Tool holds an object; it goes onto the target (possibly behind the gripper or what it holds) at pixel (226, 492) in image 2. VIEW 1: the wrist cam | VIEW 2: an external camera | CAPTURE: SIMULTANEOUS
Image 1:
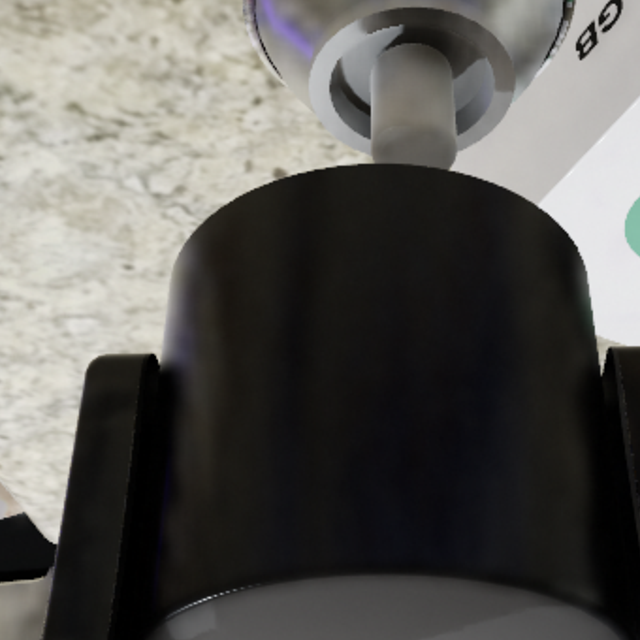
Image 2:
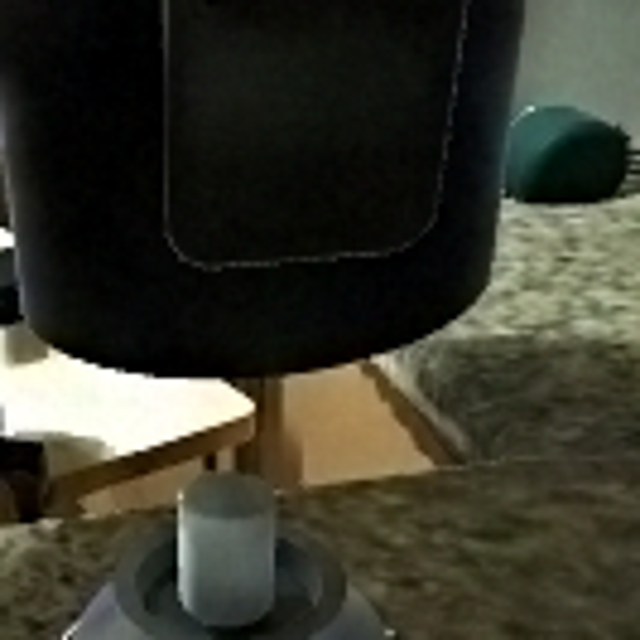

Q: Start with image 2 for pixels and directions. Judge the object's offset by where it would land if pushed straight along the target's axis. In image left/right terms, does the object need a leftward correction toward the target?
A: Yes
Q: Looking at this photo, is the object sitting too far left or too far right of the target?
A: It's sitting too far right.
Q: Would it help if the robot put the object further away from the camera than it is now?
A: No
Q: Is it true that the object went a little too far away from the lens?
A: Yes
